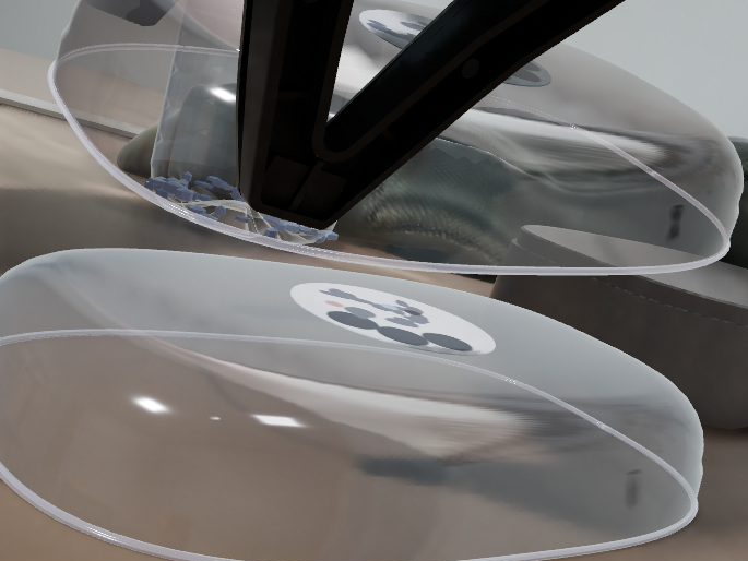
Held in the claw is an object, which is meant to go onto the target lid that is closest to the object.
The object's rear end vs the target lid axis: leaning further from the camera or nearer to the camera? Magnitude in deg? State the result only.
Nearer, 15°

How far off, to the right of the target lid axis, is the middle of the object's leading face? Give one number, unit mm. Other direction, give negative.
-2.9

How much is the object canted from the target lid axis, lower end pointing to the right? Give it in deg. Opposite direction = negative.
-3

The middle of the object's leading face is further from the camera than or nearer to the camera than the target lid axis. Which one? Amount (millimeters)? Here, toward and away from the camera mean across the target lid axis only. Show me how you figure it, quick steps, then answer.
Lower end at (421, 154), target lid at (392, 315)
Gap along the axis ≈ 27.7 mm
Pushed straight on, it lands at (385, 286)
Its miss has a component of 26.2 px further from the camera
Scale that way ≈ 1.06 px/mm
Offset = 26.2 / 1.06 = 24.7 mm
Answer: Further, 24.7 mm

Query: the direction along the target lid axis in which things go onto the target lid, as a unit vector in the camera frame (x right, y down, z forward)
[-0.26, 0.94, 0.21]

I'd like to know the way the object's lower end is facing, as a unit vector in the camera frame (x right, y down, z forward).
[-0.30, 0.84, 0.45]
